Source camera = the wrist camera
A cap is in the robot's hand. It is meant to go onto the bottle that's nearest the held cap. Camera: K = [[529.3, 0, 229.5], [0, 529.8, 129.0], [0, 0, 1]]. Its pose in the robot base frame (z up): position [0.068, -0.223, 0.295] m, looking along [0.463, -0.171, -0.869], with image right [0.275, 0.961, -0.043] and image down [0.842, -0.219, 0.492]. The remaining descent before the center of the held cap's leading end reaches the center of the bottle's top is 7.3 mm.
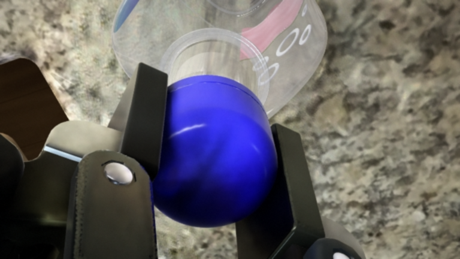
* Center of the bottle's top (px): (207, 117)
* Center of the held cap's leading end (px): (205, 133)
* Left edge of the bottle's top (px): (157, 109)
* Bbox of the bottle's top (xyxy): [158, 70, 258, 159]
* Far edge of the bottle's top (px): (201, 159)
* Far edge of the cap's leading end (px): (197, 185)
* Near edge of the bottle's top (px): (215, 71)
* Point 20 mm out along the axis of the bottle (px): (200, 160)
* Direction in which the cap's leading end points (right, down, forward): [-0.08, -0.48, 0.87]
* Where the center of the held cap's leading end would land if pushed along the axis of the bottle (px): (208, 118)
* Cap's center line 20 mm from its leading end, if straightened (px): (198, 180)
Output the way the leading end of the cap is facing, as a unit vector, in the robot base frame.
[-0.02, -0.13, -0.99]
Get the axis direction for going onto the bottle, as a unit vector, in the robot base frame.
[0.00, 0.00, -1.00]
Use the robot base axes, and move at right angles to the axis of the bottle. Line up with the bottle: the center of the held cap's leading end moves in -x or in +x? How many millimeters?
-x, 0.4 mm
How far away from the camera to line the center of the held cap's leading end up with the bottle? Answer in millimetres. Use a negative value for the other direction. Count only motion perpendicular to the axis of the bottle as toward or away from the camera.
-0.4
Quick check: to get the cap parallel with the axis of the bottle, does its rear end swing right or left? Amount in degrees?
Left, 7°
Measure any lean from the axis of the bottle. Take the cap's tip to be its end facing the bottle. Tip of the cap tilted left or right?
Left
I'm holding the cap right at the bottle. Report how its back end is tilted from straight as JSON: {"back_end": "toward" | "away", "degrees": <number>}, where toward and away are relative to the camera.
{"back_end": "toward", "degrees": 2}
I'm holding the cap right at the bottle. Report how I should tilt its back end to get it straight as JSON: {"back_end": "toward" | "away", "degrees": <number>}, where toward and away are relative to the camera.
{"back_end": "away", "degrees": 2}
